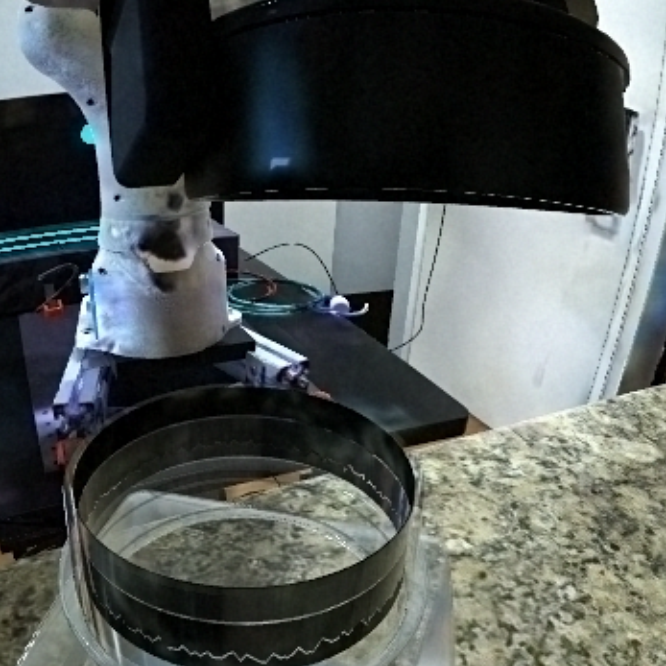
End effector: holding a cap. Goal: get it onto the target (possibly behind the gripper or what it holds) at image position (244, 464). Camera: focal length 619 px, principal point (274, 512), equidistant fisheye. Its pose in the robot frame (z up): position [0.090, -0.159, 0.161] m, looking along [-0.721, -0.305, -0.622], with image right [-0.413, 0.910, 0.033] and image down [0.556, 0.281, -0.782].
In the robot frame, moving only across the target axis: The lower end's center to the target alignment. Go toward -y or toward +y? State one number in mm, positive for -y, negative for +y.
+13.5
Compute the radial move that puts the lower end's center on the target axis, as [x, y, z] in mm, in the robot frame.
[17.2, -13.5, 0.0]
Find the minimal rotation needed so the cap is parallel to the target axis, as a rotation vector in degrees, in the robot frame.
[-8, 8, 0]
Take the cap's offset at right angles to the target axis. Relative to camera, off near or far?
Far
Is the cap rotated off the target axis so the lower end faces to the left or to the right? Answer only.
Right
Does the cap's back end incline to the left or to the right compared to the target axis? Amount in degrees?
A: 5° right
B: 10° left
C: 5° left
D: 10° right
C
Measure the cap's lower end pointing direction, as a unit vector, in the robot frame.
[0.15, 0.13, -0.98]
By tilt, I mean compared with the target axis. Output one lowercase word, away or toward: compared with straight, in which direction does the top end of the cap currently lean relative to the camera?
away
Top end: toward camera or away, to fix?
toward
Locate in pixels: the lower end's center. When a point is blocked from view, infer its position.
(407, 197)
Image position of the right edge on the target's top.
(426, 480)
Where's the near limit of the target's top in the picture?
(212, 596)
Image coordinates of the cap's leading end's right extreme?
(608, 216)
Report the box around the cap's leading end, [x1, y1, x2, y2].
[185, 188, 627, 217]
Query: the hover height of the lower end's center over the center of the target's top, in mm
34.5 mm
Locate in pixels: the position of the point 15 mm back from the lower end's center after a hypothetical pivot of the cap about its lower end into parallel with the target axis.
(418, 82)
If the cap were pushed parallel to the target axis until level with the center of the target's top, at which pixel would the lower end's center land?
(377, 430)
